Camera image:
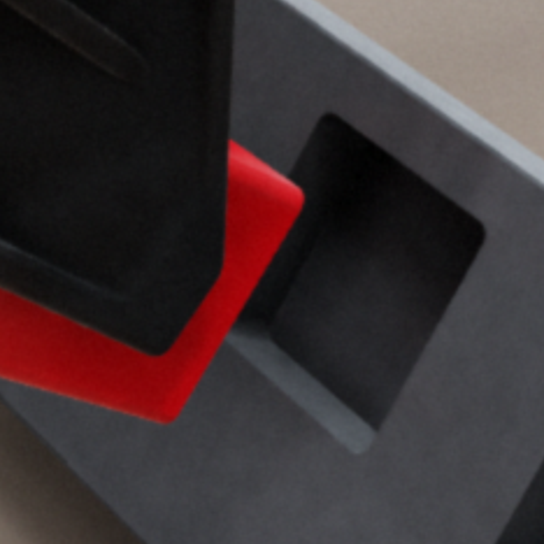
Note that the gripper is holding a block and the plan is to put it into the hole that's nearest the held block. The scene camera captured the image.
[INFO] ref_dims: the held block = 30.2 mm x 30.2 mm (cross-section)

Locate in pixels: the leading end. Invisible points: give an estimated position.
(160, 251)

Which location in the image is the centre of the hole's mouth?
(343, 278)

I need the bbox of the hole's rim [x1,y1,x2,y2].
[207, 106, 491, 460]

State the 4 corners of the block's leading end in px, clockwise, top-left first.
(151, 83), (311, 195), (170, 431), (20, 302)

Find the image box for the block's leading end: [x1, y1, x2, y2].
[20, 83, 311, 431]

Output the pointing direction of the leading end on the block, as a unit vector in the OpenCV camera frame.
[0.51, 0.28, 0.81]

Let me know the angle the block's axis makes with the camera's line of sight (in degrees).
44

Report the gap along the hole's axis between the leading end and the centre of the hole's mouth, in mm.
31.3

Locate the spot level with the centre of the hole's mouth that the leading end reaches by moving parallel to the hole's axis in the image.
(337, 292)

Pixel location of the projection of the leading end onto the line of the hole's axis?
(166, 236)

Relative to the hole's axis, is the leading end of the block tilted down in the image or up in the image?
Down

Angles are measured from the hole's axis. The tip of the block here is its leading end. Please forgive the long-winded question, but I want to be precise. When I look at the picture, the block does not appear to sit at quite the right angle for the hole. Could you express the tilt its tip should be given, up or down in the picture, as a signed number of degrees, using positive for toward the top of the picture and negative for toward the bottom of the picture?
+6°

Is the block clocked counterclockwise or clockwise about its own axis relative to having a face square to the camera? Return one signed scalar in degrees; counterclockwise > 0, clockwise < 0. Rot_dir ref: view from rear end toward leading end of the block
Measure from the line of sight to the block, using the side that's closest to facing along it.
-12

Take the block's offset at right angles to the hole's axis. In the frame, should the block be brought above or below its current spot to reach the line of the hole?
Above

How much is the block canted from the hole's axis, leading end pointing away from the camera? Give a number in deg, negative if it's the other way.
+2

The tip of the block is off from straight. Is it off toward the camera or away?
away

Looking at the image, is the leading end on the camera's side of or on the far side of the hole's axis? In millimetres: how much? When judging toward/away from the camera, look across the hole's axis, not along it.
0.4 mm to the far side

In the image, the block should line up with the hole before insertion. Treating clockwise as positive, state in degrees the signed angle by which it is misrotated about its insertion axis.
-2°

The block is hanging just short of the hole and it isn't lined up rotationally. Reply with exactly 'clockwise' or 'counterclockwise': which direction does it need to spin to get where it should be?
clockwise
